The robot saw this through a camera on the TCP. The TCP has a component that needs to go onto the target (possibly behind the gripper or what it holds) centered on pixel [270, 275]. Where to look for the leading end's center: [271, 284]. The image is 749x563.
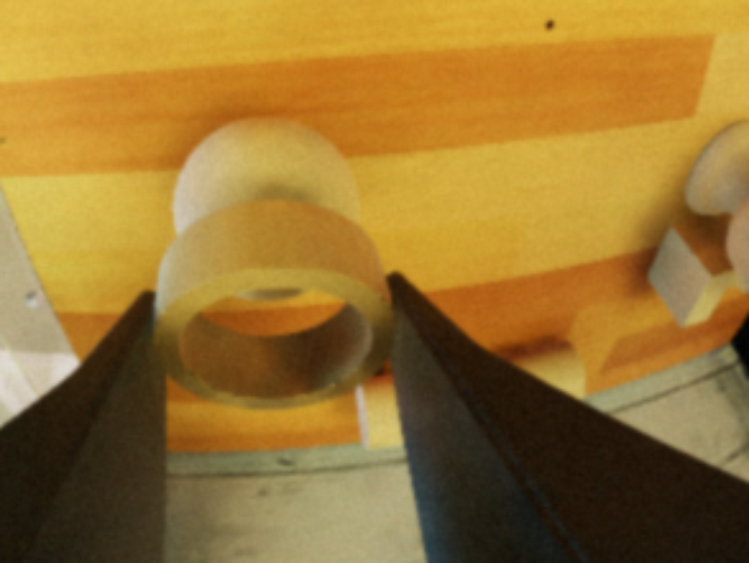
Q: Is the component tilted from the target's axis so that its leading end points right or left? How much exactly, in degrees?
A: Left, 1 deg

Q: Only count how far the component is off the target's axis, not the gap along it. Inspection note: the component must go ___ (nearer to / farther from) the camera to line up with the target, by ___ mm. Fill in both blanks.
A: Farther from, 2.1 mm

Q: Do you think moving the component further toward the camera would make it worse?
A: Yes

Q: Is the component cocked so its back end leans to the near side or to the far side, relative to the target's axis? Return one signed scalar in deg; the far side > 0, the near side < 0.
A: 1

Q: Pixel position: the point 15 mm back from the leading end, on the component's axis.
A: [275, 349]

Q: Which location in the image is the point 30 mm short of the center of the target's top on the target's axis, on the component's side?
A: [277, 408]

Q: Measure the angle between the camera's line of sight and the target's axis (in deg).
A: 46 deg

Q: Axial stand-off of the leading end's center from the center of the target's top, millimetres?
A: 4.4 mm

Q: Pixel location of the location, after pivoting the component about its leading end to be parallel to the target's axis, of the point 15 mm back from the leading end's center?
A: [274, 348]

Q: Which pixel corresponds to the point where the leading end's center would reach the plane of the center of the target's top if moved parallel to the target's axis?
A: [270, 267]
